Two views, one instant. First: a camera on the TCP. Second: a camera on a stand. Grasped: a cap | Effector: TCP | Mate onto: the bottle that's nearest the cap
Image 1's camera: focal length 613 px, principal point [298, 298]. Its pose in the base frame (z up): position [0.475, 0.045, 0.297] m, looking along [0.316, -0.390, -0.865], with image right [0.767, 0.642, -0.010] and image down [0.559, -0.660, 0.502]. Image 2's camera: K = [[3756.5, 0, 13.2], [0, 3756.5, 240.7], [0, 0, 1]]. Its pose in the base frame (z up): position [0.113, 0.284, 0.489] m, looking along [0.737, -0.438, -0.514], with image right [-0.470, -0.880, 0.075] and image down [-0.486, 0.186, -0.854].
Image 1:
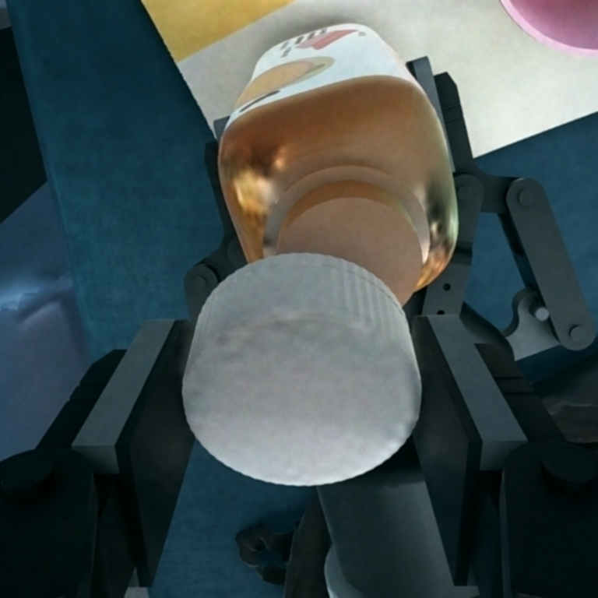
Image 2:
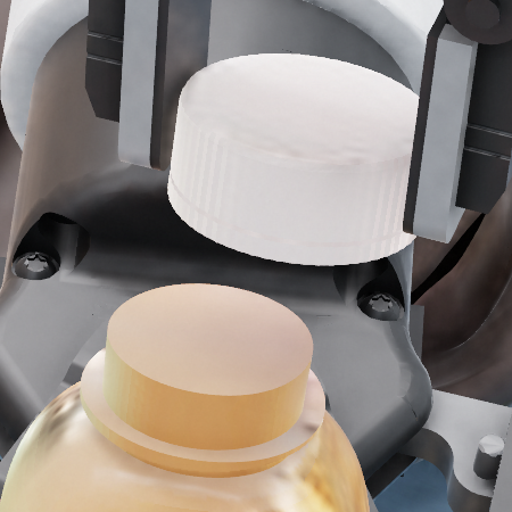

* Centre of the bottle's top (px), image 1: [347, 267]
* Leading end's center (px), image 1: [302, 344]
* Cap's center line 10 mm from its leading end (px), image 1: [301, 380]
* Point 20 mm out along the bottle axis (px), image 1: [353, 316]
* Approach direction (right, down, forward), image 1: [0.01, -0.50, 0.86]
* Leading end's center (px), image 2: [294, 205]
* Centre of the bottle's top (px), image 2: [211, 337]
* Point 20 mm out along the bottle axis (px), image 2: [224, 227]
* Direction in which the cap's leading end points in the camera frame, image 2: [-0.10, 0.88, 0.46]
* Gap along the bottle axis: 25.1 mm
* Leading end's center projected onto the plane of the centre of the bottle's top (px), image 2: [275, 345]
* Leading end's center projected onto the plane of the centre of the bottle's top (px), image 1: [302, 278]
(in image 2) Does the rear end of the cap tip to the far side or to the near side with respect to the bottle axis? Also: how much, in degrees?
Far side, 3.7°
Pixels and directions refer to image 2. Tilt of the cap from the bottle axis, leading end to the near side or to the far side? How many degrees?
Near side, 3.7°
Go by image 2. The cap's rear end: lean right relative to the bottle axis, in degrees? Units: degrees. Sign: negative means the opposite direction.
0.9
